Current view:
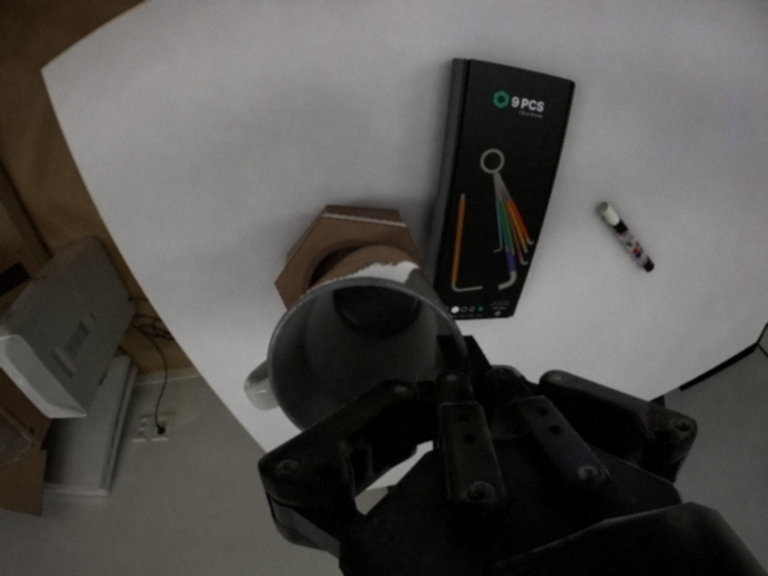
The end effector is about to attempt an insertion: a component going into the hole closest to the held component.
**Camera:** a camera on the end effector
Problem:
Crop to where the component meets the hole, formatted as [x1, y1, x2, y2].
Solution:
[250, 220, 520, 490]
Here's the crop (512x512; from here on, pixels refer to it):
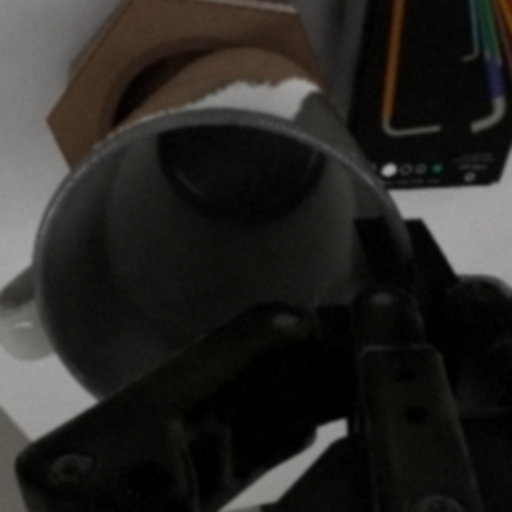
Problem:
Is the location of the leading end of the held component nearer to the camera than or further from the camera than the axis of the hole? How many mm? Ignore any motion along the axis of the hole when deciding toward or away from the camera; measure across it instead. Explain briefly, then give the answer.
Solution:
Leading end at (243, 137), hole at (199, 139)
Gap along the axis ≈ 14.5 mm
Pushed straight in, it lands at (242, 127)
Its miss has a component of 12.2 px nearer to the camera
Scale that way ≈ 2.38 px/mm
Offset = 12.2 / 2.38 = 5.1 mm
Answer: 5.1 mm nearer
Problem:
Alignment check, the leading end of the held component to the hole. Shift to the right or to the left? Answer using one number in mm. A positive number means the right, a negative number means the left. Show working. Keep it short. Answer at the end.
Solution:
Leading end at (243, 137), hole at (199, 139)
Gap along the axis ≈ 14.5 mm
Pushed straight in, it lands at (242, 127)
Its miss has a component of 42.4 px to the right
Scale that way ≈ 2.48 px/mm
Offset = 42.4 / 2.48 = 17.1 mm
Answer: -17.1
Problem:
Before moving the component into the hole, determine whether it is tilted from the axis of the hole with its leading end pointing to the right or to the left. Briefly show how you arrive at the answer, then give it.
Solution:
Leading end at (243, 137)
50 mm back along its center line: (237, 181)
If it were straight, that would be at (247, 181)
The difference has a component of 9.9 px to the left
At about 3.17 px/mm, that's 9.9 / 3.17 = 3.1 mm
Its rear end leans asin(3.1 / 50) = 4° that way, so its leading end points to the right
Answer: right
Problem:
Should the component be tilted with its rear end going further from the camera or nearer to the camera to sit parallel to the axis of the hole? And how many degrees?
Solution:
0 degrees
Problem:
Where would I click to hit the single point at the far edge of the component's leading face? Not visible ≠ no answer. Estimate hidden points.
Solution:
(241, 222)
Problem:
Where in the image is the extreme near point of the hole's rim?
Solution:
(201, 49)
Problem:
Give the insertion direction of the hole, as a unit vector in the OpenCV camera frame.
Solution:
[-0.04, -0.27, 0.96]
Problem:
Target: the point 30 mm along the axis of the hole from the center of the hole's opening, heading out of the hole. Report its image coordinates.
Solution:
(197, 162)
